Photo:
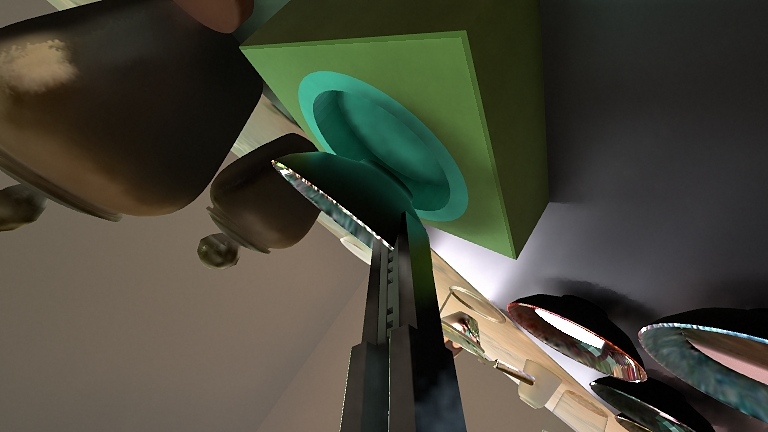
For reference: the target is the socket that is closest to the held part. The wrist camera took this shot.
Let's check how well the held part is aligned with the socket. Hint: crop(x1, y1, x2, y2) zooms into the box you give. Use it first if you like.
crop(300, 20, 560, 280)
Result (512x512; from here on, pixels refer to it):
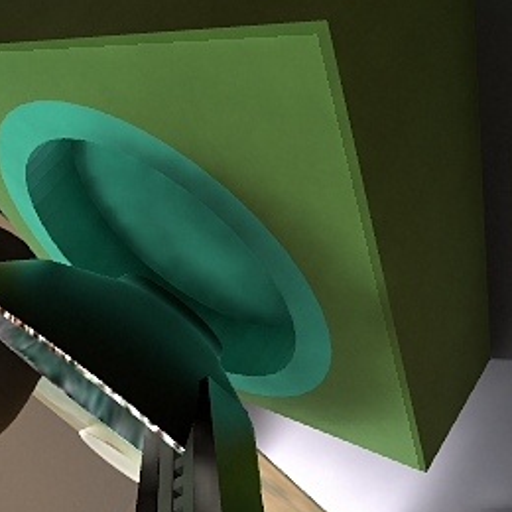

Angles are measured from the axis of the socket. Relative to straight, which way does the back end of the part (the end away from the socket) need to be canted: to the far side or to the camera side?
Camera side

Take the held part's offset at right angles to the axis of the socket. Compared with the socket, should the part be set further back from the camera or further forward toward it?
Further forward

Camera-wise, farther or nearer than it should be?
Farther

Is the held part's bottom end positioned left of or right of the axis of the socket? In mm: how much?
9.2 mm right

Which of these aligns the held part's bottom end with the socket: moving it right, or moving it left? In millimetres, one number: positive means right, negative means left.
-9.2

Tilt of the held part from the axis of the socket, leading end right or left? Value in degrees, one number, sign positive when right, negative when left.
0.9
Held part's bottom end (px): (172, 315)
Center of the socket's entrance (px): (154, 273)
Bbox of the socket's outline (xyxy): [25, 139, 295, 376]
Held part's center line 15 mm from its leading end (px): (132, 366)
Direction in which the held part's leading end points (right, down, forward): [0.61, -0.78, 0.16]
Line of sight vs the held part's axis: 75.5 deg
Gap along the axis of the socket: 3.9 mm
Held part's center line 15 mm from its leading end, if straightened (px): (134, 365)
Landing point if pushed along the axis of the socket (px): (182, 303)
